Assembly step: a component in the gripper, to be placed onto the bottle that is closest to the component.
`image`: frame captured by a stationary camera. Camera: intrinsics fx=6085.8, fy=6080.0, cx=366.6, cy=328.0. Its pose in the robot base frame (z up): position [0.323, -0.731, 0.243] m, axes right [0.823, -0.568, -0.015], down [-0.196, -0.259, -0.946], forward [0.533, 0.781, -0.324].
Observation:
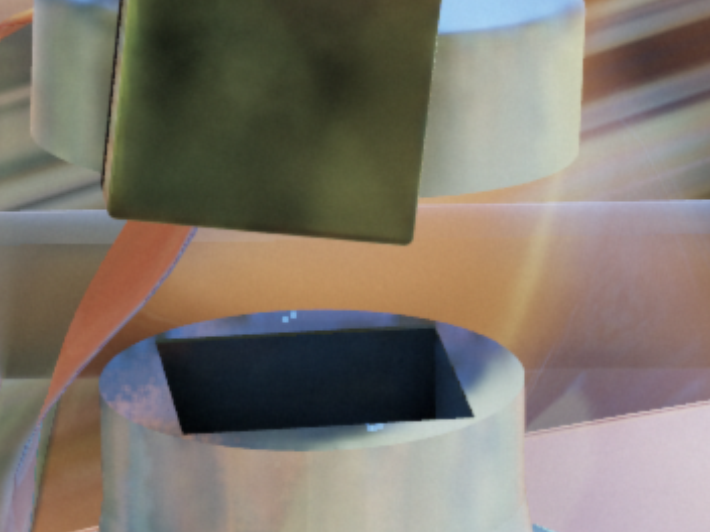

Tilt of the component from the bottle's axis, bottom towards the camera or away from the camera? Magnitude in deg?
5° towards
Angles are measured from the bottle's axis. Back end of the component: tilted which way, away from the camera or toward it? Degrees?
Away from the camera, 5°
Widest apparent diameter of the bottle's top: 431 px
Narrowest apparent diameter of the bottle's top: 143 px
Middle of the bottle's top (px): (311, 377)
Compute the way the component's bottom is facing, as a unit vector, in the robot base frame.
[-0.09, -0.04, -1.00]
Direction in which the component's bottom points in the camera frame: [-0.04, 0.97, 0.25]
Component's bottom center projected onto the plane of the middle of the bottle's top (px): (309, 378)
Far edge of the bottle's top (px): (310, 308)
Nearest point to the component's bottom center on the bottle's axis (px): (307, 137)
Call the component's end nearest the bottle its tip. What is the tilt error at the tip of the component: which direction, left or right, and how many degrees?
Left, 3°
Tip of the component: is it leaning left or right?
Left.
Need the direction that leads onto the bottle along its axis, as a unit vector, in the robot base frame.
[0.00, 0.00, -1.00]
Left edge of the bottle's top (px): (96, 381)
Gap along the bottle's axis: 18 mm
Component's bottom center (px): (304, 137)
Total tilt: 6°
